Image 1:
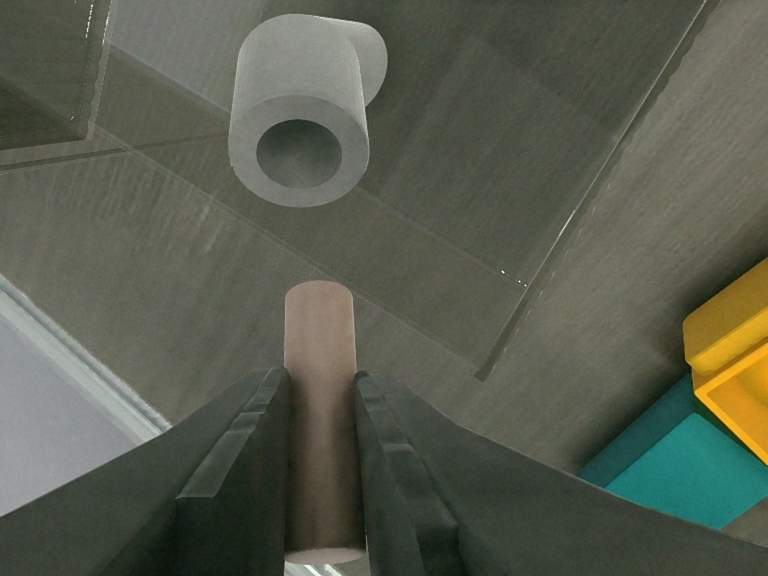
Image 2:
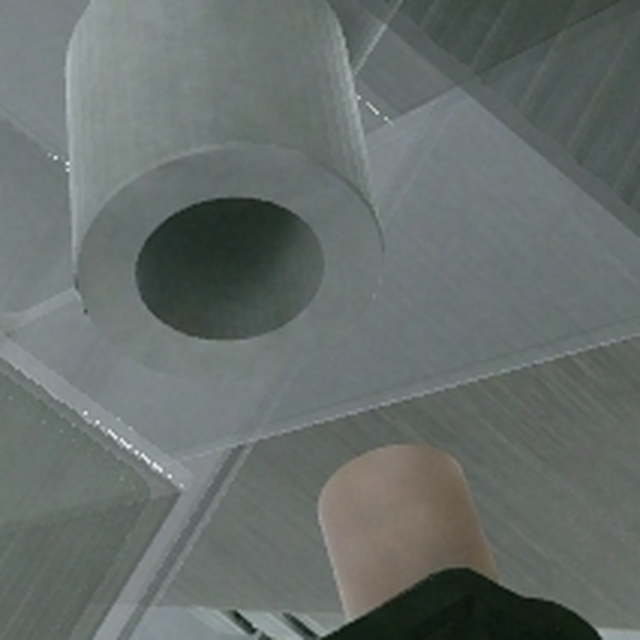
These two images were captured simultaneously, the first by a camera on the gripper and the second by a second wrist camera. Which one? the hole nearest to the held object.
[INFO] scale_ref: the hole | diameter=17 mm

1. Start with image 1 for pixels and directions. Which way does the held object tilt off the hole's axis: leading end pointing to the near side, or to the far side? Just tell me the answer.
near side
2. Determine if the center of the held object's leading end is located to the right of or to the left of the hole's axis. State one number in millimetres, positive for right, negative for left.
3.2
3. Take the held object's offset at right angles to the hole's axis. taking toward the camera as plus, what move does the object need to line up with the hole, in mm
+10.3 mm
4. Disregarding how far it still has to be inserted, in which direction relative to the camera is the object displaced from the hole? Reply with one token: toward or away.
away
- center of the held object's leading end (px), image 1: [319, 299]
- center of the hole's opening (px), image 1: [299, 155]
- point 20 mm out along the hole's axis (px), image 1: [299, 225]
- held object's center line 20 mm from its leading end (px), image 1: [321, 401]
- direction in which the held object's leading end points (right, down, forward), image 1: [-0.07, -0.83, 0.56]
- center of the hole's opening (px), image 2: [230, 271]
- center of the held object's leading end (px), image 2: [391, 495]
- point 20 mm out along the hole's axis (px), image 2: [248, 428]
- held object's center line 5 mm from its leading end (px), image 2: [405, 542]
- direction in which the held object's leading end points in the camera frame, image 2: [-0.19, -0.72, 0.67]
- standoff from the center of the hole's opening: 28.6 mm
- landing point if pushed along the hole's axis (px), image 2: [350, 265]
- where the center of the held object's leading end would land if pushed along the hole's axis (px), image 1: [316, 195]
